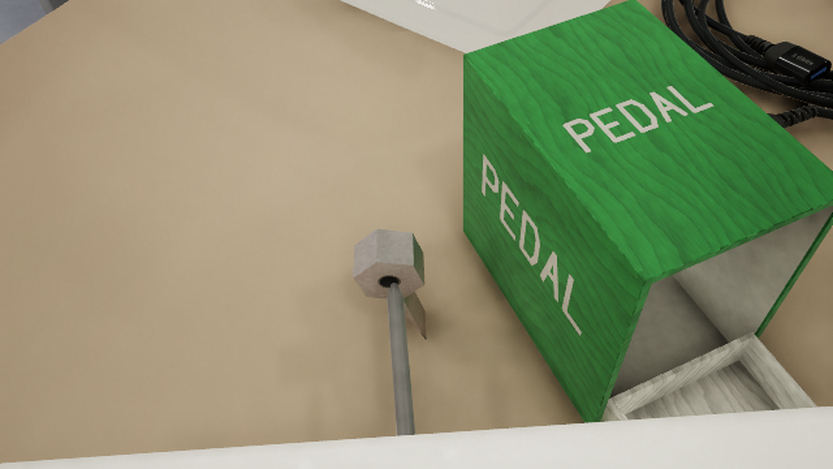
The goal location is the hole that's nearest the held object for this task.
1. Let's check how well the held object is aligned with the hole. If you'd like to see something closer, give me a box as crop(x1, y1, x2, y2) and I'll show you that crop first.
crop(340, 240, 480, 380)
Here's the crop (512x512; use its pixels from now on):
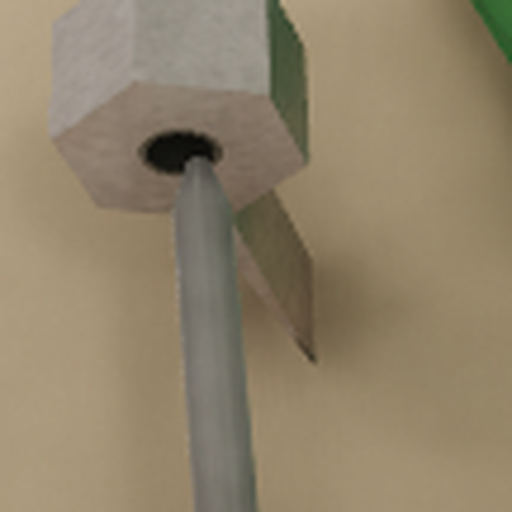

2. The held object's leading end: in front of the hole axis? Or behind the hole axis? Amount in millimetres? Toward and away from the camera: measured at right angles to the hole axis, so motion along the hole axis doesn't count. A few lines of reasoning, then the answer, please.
Leading end at [197, 161], hole at [180, 153]
Gap along the axis ≈ 2.6 mm
Pushed straight in, it lands at [197, 140]
Its miss has a component of 12.8 px toward the viewer
Scale that way ≈ 5.59 px/mm
Offset = 12.8 / 5.59 = 2.3 mm
So: 2.3 mm in front

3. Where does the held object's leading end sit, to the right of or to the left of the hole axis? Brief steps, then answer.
Leading end at [197, 161], hole at [180, 153]
Gap along the axis ≈ 2.6 mm
Pushed straight in, it lands at [197, 140]
Its miss has a component of 16.8 px to the right
Scale that way ≈ 9.8 px/mm
Offset = 16.8 / 9.8 = 1.7 mm
So: right

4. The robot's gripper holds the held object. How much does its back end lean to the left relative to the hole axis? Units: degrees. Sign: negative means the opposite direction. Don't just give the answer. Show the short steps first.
Leading end at [197, 161]
30 mm back along its center line: [218, 423]
If it were straight, that would be at [200, 425]
The difference has a component of 18.1 px to the right
At about 10.65 px/mm, that's 18.1 / 10.65 = 1.7 mm
Its back end leans asin(1.7 / 30) = 3° that way, so its leading end points to the left
So: -3

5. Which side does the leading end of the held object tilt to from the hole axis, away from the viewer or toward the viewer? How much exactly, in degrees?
0°
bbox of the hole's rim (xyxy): [146, 133, 215, 172]
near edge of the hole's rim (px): [180, 133]
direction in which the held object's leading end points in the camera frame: [-0.09, -0.78, 0.62]
